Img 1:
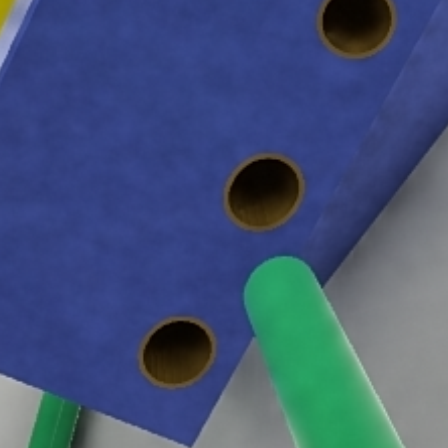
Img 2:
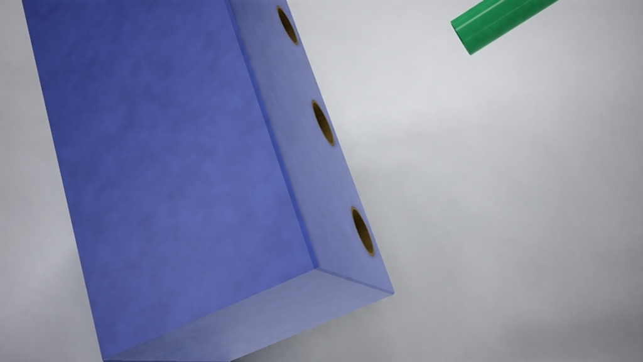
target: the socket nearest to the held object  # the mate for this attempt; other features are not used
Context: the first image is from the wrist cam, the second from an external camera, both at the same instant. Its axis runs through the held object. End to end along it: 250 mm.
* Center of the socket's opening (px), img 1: [263, 192]
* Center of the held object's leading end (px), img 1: [280, 292]
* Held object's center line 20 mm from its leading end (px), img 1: [311, 370]
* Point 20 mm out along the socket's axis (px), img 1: [279, 259]
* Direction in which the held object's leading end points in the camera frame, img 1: [-0.11, -0.21, 0.97]
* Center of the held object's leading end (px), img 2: [460, 38]
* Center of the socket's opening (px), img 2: [323, 122]
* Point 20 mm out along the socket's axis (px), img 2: [403, 84]
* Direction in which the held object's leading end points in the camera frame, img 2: [-0.84, 0.50, 0.21]
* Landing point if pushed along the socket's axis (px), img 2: [314, 109]
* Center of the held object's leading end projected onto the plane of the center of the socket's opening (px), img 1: [252, 168]
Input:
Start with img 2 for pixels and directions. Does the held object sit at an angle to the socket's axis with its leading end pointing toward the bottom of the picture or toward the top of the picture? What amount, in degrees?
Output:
6° down
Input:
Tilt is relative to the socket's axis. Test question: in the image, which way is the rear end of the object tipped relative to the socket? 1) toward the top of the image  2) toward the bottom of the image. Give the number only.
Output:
1
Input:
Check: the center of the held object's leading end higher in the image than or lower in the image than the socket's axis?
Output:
Higher
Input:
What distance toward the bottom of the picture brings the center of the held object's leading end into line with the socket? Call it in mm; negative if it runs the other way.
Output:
3.5
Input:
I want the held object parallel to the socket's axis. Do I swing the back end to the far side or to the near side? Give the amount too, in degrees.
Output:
2° to the near side
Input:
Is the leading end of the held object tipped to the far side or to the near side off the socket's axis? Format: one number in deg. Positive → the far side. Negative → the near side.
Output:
-2
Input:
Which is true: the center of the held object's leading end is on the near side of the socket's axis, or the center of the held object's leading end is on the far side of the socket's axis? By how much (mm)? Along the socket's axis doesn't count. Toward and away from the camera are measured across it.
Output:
1.7 mm to the near side
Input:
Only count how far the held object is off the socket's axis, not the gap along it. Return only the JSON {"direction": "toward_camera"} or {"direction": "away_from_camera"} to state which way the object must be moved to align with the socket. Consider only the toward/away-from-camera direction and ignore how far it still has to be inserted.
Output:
{"direction": "away_from_camera"}
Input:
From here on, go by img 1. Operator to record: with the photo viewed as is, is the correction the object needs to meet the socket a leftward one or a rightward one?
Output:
Rightward
